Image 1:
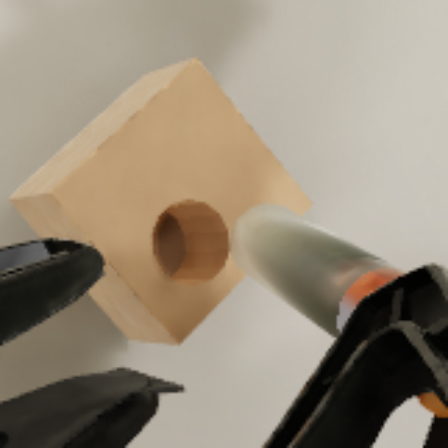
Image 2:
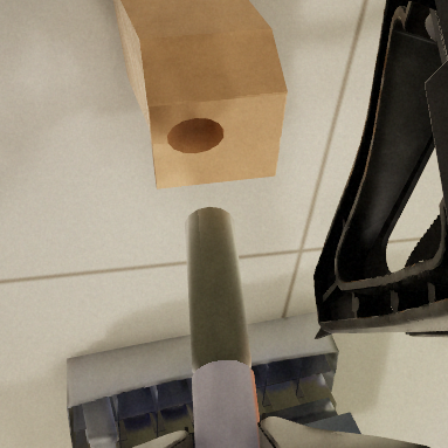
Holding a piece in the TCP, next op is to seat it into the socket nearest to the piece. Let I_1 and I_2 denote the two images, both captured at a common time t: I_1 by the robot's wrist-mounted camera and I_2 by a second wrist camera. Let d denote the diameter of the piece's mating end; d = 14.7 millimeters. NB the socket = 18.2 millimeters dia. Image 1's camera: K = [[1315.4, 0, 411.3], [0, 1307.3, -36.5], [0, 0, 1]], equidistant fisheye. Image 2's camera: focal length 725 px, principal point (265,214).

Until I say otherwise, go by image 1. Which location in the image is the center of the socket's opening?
(191,242)
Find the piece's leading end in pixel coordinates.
(264,240)
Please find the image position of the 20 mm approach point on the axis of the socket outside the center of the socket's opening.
(235,239)
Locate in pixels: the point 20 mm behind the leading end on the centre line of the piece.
(302,264)
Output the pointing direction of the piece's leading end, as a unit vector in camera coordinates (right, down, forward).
[-0.43, -0.02, 0.90]
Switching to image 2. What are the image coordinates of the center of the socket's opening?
(195,136)
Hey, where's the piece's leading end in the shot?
(209,223)
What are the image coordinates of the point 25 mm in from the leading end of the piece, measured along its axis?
(214,287)
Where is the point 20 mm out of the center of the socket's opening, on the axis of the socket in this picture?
(204,189)
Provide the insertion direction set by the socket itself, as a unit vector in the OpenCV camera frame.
[-0.18, -0.85, 0.50]
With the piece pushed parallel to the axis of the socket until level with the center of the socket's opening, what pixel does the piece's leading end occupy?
(195,135)
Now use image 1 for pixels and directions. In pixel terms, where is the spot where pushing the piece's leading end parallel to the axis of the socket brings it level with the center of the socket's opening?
(190,244)
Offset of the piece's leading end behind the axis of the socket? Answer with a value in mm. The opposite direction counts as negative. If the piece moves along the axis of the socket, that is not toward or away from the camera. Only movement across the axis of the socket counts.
-0.2
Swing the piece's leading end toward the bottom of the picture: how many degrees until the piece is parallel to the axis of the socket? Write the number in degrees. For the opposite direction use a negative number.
13
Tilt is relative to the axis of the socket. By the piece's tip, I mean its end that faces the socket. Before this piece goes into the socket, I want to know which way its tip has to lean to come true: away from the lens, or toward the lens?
Toward the lens
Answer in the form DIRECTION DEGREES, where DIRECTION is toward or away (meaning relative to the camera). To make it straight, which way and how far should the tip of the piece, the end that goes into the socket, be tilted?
toward 10
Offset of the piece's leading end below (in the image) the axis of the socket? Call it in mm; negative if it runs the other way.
0.4
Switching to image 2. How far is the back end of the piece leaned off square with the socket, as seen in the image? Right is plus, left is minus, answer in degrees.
-3°
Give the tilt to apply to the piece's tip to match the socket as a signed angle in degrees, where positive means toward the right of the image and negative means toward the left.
-3°
